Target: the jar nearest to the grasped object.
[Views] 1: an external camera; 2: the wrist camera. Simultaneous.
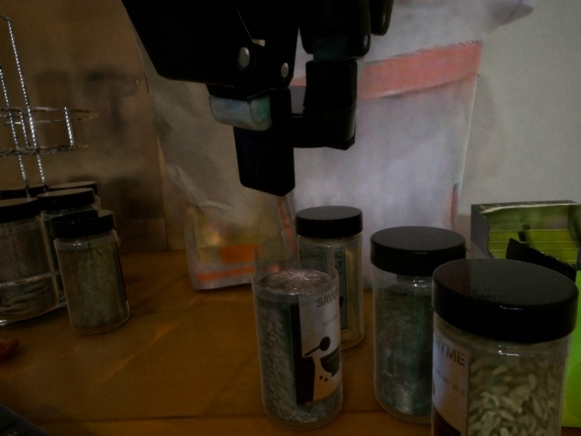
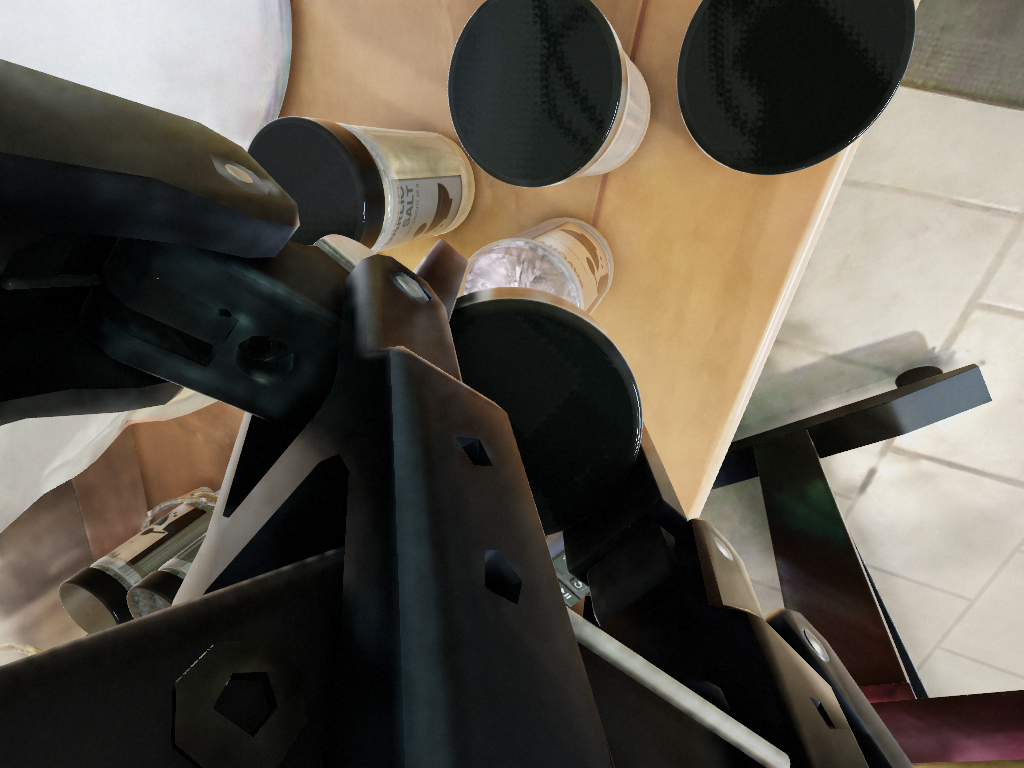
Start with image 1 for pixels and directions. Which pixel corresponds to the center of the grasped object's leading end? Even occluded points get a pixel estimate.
(297,128)
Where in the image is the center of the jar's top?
(294,273)
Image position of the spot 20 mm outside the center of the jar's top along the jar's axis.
(292,234)
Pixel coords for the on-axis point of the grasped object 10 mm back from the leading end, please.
(299,103)
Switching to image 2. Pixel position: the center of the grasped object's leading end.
(510,405)
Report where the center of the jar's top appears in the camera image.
(513,309)
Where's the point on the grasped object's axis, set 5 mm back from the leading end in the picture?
(510,415)
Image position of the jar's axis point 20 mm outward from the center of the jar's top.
(491,327)
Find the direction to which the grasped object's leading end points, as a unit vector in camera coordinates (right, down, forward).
[-0.01, -0.35, 0.94]
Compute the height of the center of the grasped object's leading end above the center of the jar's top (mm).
70.9 mm
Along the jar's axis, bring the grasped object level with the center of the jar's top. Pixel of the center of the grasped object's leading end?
(583,309)
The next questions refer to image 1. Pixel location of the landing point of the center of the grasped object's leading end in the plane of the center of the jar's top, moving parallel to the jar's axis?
(307,290)
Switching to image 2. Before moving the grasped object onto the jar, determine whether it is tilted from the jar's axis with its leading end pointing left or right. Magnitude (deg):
left, 19°
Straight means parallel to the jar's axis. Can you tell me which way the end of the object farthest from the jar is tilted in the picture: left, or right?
Right
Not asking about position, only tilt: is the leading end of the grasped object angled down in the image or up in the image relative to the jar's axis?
down
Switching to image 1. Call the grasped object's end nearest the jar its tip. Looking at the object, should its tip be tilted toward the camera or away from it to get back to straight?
toward
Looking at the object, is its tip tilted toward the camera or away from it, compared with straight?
away
